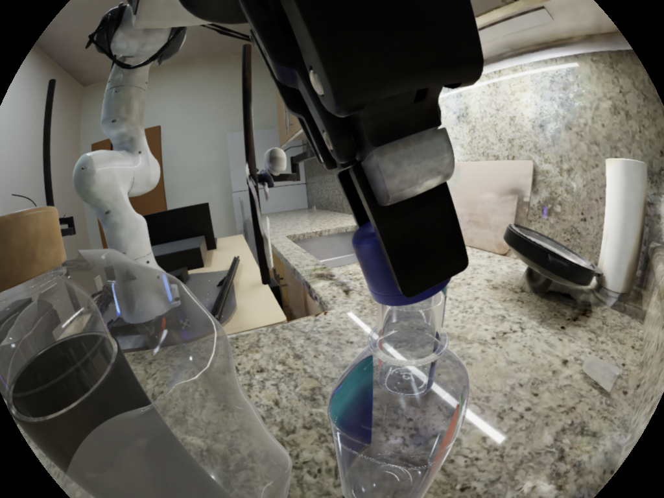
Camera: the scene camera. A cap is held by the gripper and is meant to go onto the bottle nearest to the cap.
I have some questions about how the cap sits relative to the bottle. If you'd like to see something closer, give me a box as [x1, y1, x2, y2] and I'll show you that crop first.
[330, 190, 480, 340]
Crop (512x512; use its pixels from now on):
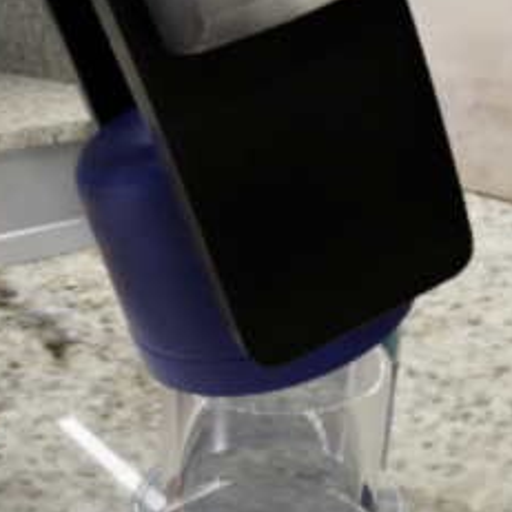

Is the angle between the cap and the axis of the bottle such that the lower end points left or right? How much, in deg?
16.6° right

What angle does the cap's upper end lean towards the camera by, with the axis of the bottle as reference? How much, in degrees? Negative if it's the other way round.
+7.1

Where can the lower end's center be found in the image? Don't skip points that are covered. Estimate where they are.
(277, 308)

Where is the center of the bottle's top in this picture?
(276, 360)

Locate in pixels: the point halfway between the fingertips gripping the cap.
(277, 244)

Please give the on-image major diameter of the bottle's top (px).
230

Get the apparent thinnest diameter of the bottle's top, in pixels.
103

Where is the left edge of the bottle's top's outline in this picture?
(160, 357)

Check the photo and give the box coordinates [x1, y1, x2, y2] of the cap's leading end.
[139, 236, 420, 399]

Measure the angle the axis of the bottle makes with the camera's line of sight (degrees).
64.0

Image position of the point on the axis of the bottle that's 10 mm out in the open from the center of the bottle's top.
(279, 273)

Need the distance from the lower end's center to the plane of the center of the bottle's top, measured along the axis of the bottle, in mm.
6.1

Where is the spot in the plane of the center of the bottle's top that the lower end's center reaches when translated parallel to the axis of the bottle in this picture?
(275, 360)

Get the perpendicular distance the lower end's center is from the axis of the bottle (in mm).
0.1
